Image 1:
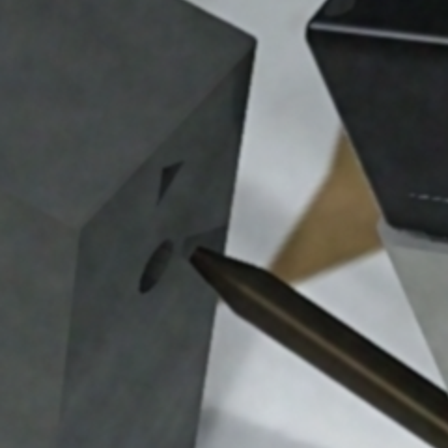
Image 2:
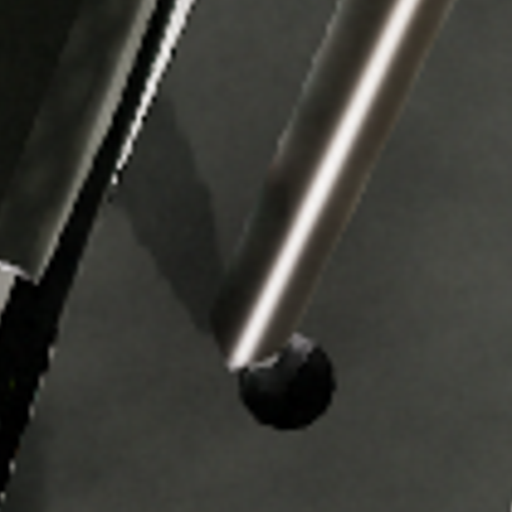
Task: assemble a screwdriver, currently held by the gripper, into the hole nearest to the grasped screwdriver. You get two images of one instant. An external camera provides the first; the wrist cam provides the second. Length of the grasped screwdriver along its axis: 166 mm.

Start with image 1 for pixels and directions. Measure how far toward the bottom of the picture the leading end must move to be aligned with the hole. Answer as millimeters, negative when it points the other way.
3

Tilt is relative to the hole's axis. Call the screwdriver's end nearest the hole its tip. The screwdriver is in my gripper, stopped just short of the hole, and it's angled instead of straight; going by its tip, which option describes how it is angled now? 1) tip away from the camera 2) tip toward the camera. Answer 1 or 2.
2

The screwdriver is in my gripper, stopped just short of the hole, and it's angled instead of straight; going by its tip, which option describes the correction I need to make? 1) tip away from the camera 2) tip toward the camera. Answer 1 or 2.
1

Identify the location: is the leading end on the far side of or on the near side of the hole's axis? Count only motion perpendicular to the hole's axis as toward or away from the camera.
Far side

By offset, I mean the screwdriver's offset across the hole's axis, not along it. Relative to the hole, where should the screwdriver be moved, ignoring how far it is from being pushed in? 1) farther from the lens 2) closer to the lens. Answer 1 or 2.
2

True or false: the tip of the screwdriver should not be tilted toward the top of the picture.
True

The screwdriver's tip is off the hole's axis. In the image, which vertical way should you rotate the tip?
Down
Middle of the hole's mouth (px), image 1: (156, 266)
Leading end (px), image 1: (194, 253)
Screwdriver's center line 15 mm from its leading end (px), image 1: (311, 333)
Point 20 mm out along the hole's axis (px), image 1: (318, 355)
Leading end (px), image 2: (237, 354)
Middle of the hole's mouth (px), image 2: (286, 381)
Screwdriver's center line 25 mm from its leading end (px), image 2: (298, 215)
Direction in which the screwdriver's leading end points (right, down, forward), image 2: [-0.24, 0.56, 0.79]
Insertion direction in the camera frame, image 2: [-0.20, 0.43, 0.88]
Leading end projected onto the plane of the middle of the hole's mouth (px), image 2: (234, 361)
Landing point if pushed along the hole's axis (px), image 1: (176, 244)

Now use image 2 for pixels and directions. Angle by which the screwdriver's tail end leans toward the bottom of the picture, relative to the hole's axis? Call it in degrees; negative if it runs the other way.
-9

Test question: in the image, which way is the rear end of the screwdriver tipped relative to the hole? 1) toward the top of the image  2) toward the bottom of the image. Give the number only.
1
